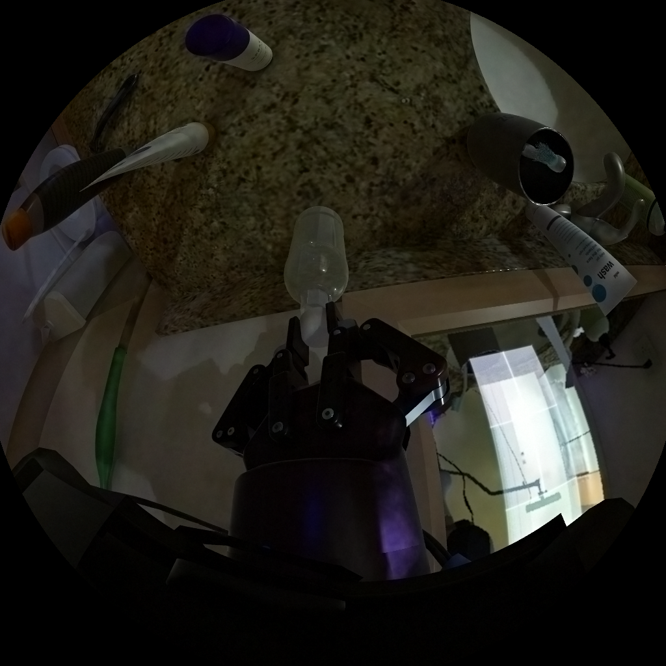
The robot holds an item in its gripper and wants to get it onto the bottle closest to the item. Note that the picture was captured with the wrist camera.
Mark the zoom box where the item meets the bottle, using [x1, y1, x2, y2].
[270, 250, 370, 350]
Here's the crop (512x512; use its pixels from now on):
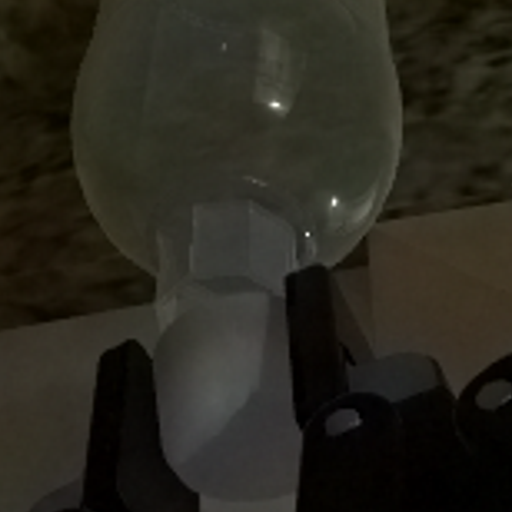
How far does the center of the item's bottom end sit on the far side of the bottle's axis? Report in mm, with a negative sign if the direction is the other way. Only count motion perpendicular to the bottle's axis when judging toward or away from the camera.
5.2
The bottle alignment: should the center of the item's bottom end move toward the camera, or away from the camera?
Toward
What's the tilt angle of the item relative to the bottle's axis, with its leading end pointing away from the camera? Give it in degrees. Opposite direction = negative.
0
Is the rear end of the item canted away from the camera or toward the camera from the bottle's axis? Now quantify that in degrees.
0 degrees
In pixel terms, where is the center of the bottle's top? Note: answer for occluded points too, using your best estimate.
[227, 320]
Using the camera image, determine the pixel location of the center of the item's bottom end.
[242, 356]
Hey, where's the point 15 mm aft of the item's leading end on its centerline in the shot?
[253, 431]
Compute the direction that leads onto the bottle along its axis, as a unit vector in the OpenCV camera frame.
[-0.02, -0.78, 0.63]
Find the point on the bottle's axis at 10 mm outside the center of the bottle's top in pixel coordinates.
[225, 369]
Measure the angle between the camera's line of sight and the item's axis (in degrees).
48 degrees
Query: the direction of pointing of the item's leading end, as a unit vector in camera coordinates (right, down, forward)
[-0.15, -0.77, 0.61]
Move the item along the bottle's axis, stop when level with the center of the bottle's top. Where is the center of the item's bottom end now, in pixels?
[242, 344]
